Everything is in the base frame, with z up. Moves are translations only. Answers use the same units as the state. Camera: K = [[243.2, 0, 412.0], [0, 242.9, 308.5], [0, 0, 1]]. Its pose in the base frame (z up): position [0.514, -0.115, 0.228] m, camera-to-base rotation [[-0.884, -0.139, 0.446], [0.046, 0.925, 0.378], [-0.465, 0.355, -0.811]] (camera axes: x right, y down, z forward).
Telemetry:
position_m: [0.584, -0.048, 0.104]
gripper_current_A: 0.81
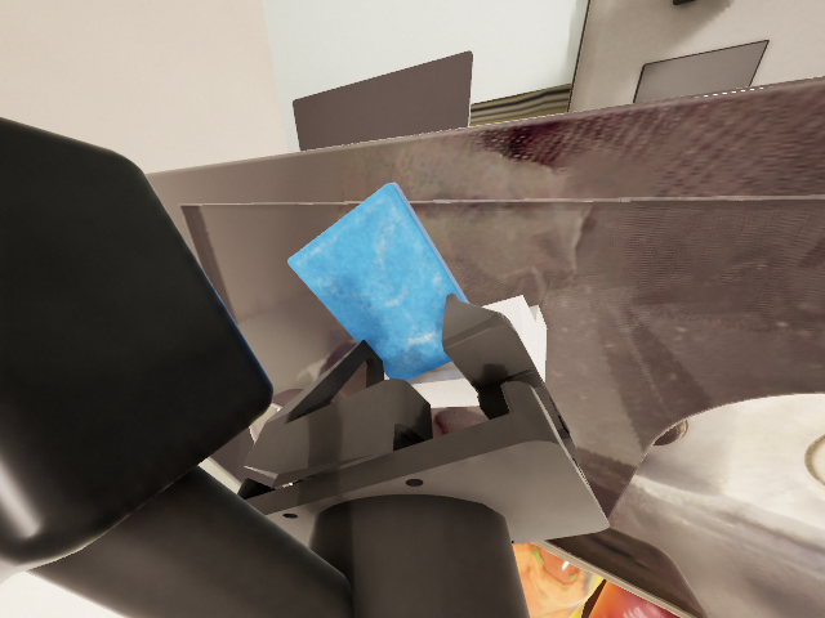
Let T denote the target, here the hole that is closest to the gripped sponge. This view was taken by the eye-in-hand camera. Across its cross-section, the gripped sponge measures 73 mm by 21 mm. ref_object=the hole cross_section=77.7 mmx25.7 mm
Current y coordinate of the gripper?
-0.048 m

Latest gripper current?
0.81 A
